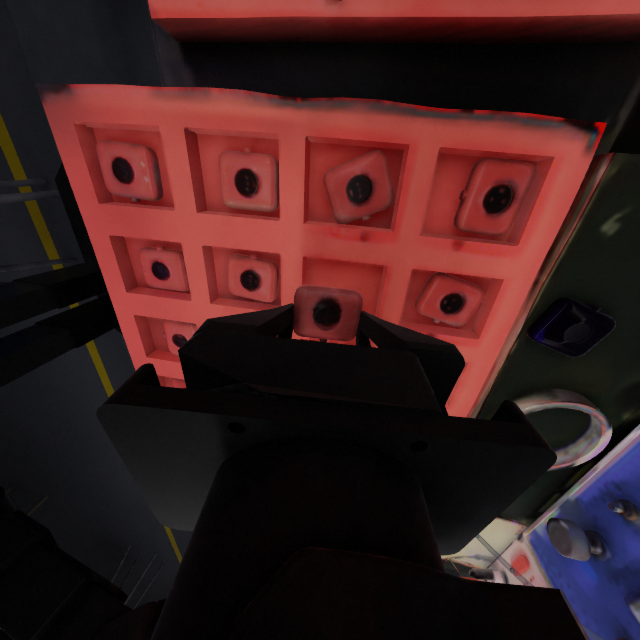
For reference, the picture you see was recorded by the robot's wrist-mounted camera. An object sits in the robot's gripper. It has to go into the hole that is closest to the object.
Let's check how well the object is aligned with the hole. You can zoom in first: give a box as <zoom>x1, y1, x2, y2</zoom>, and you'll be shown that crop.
<zoom>230, 190, 410, 370</zoom>
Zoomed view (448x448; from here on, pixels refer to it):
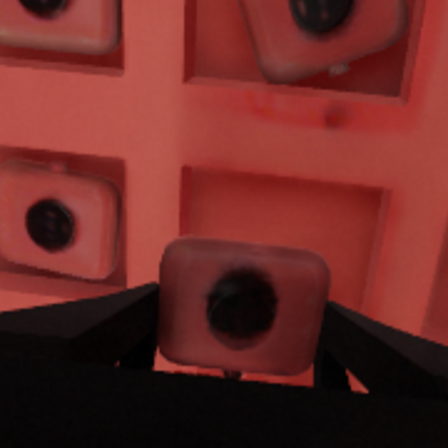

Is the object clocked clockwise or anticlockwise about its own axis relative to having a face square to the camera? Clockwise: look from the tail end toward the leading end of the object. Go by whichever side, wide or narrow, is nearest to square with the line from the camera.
Clockwise

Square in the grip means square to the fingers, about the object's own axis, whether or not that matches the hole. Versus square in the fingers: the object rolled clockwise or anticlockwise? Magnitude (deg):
0 degrees

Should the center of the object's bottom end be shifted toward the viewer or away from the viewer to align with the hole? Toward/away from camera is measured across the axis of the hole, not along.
Toward

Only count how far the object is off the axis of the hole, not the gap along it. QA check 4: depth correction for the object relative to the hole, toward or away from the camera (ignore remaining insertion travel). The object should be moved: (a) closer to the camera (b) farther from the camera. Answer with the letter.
a
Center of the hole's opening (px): (276, 254)
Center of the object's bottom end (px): (240, 301)
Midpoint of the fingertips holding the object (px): (239, 315)
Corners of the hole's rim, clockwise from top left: (181, 164), (395, 188), (364, 337), (174, 312)
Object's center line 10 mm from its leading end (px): (239, 321)
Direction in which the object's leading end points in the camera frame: [0.05, -0.51, 0.86]
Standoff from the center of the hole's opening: 35.1 mm
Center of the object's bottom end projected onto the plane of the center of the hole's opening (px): (253, 254)
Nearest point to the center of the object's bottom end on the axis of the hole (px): (268, 302)
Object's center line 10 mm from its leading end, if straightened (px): (236, 319)
